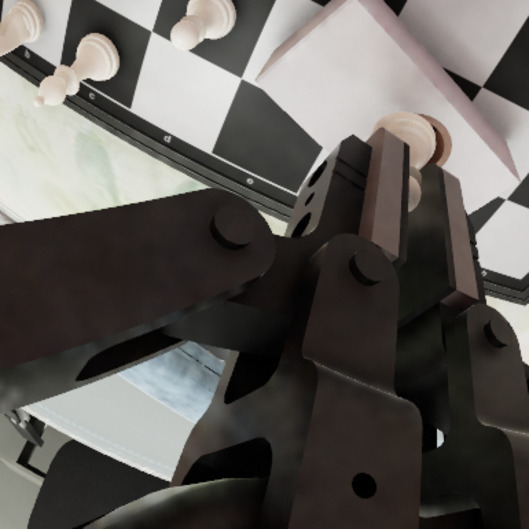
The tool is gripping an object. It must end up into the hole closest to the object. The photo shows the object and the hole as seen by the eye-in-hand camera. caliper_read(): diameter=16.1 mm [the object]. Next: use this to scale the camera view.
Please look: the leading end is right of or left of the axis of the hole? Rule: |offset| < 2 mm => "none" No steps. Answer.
Left
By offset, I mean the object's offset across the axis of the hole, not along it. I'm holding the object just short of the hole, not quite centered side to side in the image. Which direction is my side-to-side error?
Leftward.
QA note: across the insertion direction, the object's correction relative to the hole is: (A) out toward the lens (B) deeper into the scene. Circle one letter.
B
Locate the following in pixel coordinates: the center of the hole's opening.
(412, 147)
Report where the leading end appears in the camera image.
(402, 138)
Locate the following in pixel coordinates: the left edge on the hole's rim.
(380, 148)
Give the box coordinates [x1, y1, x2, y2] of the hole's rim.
[380, 120, 444, 172]
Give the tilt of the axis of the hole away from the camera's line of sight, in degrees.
33.8
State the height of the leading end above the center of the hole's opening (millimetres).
13.6
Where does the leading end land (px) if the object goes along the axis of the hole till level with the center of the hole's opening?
(402, 111)
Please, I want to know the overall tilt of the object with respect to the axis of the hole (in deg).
1.3
